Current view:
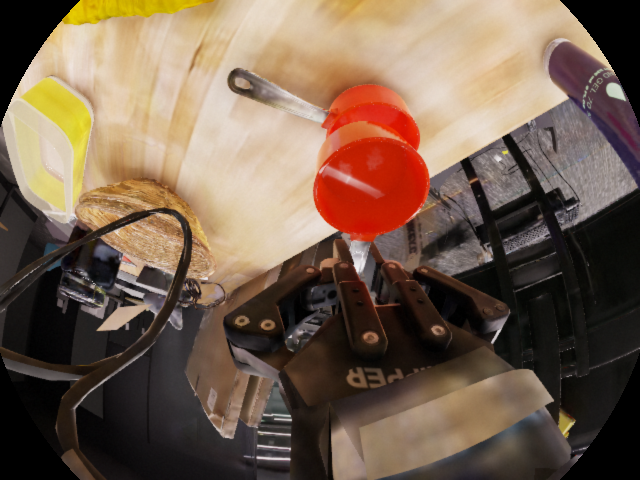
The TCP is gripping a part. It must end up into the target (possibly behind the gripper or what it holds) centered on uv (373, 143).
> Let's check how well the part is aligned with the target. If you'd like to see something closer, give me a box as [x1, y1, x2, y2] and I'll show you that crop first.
[240, 50, 450, 260]
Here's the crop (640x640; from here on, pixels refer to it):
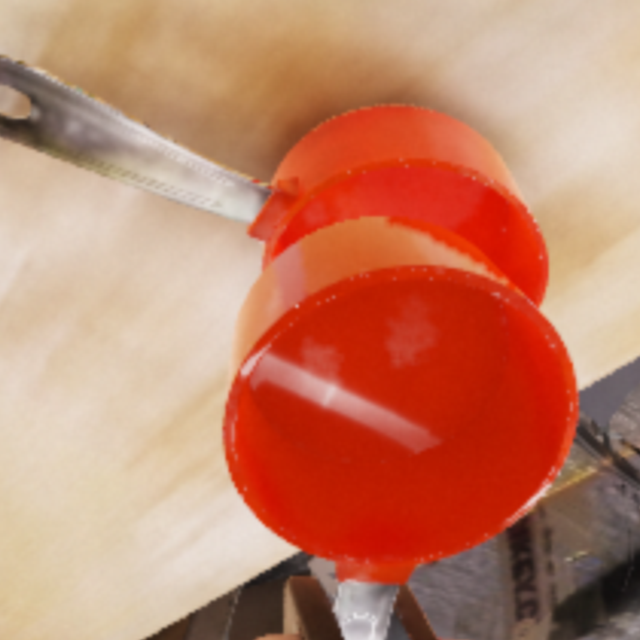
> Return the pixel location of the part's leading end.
(377, 350)
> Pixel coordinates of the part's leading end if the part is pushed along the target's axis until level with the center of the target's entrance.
(365, 253)
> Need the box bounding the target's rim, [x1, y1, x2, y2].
[269, 166, 539, 380]
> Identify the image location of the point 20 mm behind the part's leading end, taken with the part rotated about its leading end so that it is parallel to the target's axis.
(385, 423)
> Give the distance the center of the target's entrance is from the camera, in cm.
18.3 cm
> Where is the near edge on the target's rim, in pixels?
(389, 167)
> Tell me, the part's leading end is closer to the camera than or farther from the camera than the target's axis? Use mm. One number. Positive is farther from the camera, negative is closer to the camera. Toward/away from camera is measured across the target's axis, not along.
-11.5
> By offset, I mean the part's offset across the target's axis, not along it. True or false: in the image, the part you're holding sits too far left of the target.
True
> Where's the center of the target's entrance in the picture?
(407, 285)
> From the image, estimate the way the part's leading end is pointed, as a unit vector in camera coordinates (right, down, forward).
[-0.02, -0.71, 0.70]
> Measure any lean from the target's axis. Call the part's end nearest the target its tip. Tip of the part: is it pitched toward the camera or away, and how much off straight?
Away, 15°
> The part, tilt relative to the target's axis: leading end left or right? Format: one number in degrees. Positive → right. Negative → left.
-7
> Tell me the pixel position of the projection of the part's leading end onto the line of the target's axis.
(423, 384)
